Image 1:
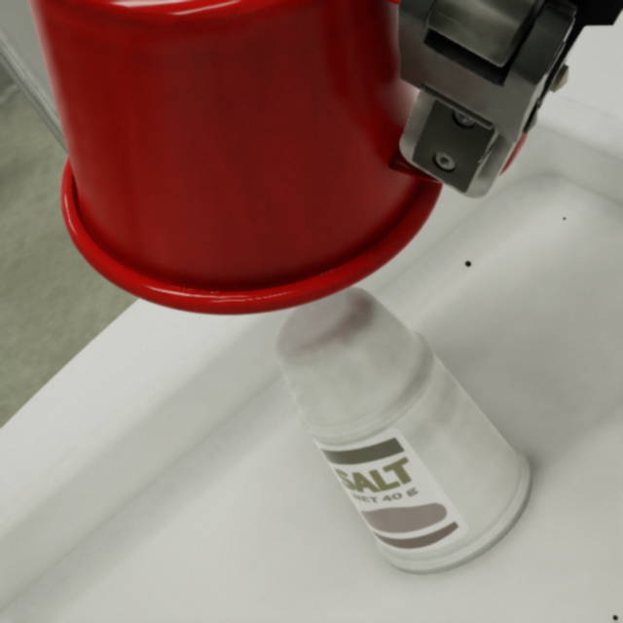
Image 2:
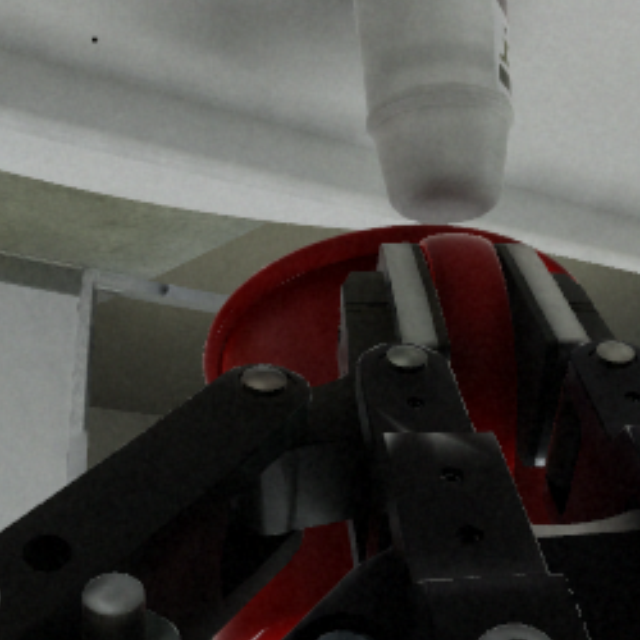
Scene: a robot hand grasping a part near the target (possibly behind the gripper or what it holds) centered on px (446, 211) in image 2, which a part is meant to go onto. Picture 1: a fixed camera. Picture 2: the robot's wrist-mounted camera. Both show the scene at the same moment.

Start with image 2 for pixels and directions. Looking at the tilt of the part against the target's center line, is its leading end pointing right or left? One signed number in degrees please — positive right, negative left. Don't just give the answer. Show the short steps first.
Leading end at (400, 357)
10 mm back along its center line: (404, 391)
If it were straight, that would be at (401, 398)
The difference has a component of 3.1 px right
At about 4.35 px/mm, that's 3.1 / 4.35 = 0.7 mm
Its tail end leans asin(0.7 / 10) = 4° that way, so its leading end points left
=> -4
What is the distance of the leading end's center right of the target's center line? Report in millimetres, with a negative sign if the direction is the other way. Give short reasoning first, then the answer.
Leading end at (400, 357), target at (446, 211)
Gap along the axis ≈ 35.2 mm
Pushed straight on, it lands at (396, 216)
Its miss has a component of 49.9 px left
Scale that way ≈ 4.08 px/mm
Offset = 49.9 / 4.08 = 12.2 mm
=> -12.2
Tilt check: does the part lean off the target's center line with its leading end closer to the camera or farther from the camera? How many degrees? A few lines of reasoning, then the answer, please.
If it were straight, the part would be seen about 79° from end-on
It's seen about 52° from end-on
Its tail end leans 79 - 52 = 27° closer to the camera, so its leading end points farther from the camera
=> 27° farther
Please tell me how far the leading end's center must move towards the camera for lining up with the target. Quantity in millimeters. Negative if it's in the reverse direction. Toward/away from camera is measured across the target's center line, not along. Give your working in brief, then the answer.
Image 2: leading end at (400, 357), target at (446, 211)
Image 1: leading end at (254, 176), target at (316, 316)
Let g be the gap along the axis, d the offset away from image 2's camera, and s the offset to the right in image 2
s ≈ -12.2 mm
In image 2 it looks 33.5 mm out along the axis: 0.94 g + 0.33 d + 0.01 s = 33.5
In image 1 it looks 6.8 mm across the axis (right is positive): -0.77 d - 0.64 s = 6.8
Solving: g = 35.3 mm, d = 1.3 mm
=> +1.3
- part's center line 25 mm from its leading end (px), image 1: (240, 97)
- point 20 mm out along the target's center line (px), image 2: (450, 291)
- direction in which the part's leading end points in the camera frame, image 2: [0.02, -0.60, 0.80]
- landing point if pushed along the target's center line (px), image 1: (327, 283)
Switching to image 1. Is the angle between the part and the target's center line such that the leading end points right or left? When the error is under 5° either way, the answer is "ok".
left
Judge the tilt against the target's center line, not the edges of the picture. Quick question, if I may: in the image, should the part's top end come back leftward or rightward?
It should come back 18° leftward.
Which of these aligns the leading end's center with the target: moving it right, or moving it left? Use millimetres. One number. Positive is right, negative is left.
-6.7
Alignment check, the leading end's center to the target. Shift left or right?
left
